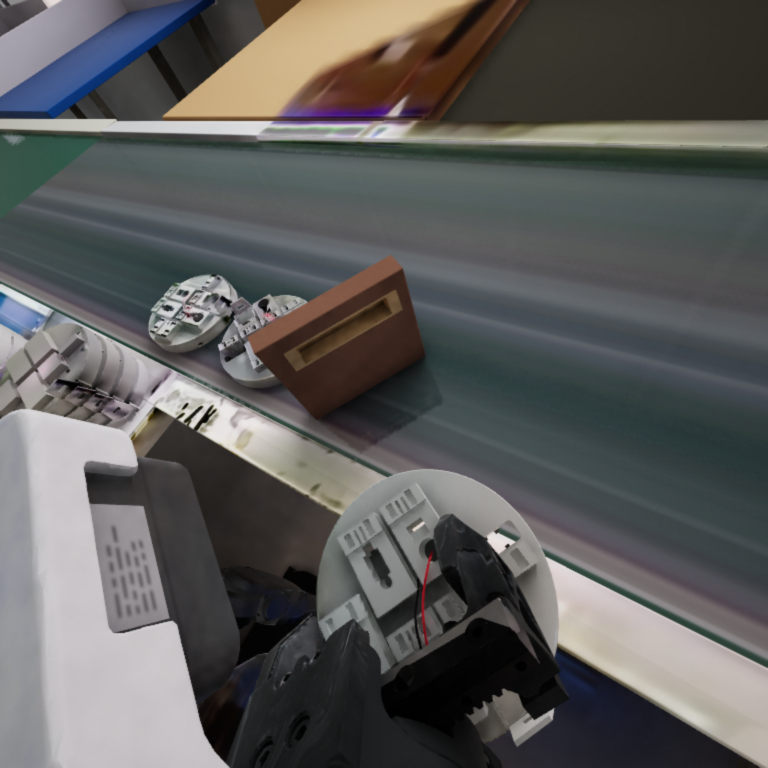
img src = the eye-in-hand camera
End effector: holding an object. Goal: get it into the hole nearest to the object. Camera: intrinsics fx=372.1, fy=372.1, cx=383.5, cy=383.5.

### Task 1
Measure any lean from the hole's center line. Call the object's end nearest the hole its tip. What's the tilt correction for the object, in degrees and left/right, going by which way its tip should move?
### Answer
2.6° right
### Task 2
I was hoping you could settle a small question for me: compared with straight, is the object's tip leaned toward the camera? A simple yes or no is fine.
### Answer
Yes
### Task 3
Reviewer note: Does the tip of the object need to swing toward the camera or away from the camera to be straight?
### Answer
The tip needs to swing 3.7° away from the camera.
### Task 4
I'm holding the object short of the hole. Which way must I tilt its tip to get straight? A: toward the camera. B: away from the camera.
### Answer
B
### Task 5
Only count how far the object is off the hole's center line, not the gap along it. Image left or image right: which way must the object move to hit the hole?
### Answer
Image right
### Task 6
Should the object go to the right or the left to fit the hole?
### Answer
It should go to the right.
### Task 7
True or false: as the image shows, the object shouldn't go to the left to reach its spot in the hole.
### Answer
True
